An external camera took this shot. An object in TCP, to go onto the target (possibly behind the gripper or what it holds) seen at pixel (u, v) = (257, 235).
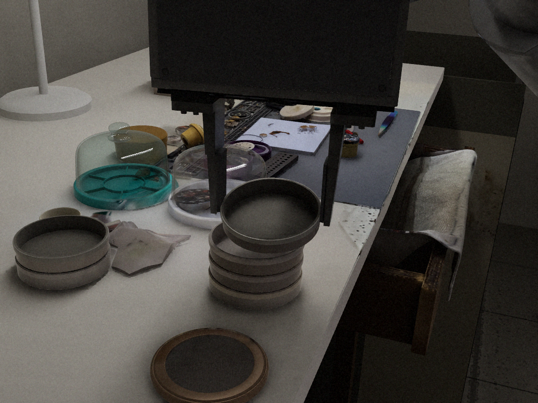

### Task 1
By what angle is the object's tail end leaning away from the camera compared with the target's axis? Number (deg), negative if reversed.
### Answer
-12.7

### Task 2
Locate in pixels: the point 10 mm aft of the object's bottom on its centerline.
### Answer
(271, 210)

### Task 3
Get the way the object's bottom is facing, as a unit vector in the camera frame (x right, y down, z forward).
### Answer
[0.02, 0.79, 0.61]

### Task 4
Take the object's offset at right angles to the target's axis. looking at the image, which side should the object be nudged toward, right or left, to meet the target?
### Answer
left

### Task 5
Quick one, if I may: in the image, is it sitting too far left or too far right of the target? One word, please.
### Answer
right

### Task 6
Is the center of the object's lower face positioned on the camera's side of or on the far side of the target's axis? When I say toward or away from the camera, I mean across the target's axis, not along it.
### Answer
camera's side

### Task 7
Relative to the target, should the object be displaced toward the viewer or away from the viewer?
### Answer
Away from the viewer

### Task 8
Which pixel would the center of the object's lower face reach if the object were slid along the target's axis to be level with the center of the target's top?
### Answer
(270, 242)

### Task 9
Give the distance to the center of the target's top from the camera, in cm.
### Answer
45.3 cm

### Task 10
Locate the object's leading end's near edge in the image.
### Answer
(271, 254)

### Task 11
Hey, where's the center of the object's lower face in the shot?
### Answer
(271, 221)

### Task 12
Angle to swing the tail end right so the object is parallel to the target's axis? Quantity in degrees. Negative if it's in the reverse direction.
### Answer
2.8

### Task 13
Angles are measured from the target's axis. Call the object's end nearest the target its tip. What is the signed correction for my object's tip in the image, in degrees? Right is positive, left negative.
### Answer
-2.8°

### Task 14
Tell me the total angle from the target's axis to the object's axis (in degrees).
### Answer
13.0
